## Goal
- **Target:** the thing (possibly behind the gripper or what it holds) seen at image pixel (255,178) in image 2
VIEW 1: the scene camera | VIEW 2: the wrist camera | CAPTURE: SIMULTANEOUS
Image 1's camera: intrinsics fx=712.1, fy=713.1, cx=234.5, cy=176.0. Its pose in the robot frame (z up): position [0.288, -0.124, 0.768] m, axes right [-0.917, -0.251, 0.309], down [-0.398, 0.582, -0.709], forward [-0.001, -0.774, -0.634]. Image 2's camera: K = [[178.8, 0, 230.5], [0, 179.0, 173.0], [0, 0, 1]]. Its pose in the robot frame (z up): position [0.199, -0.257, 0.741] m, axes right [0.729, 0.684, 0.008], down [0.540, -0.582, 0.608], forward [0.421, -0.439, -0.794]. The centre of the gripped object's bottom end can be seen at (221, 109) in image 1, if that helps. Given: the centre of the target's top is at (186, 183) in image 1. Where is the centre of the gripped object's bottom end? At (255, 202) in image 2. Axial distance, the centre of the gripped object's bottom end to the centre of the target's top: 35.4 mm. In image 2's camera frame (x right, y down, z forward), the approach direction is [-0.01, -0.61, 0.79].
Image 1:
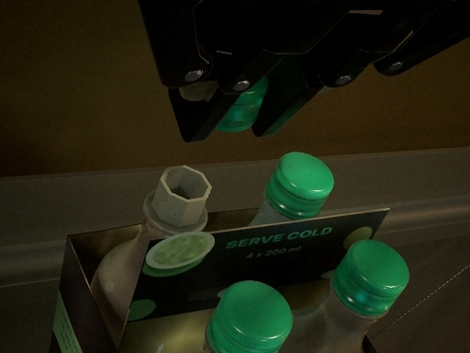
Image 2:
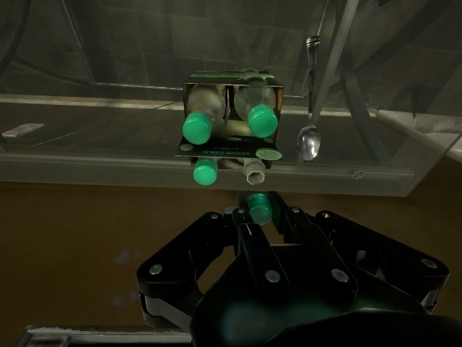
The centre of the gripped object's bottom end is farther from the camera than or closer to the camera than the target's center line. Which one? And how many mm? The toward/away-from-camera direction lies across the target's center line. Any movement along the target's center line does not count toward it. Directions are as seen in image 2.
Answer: 0.3 mm farther
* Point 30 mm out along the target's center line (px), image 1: (209, 123)
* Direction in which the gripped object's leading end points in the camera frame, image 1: [-0.28, 0.70, 0.65]
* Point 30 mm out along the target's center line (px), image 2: (259, 197)
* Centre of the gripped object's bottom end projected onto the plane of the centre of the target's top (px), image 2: (251, 178)
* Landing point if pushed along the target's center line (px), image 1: (194, 179)
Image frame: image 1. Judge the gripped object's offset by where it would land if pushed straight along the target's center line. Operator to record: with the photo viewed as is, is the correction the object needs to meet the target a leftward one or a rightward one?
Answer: Leftward
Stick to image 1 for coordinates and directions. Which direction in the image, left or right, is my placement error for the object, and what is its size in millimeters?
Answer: Right, 2.3 mm
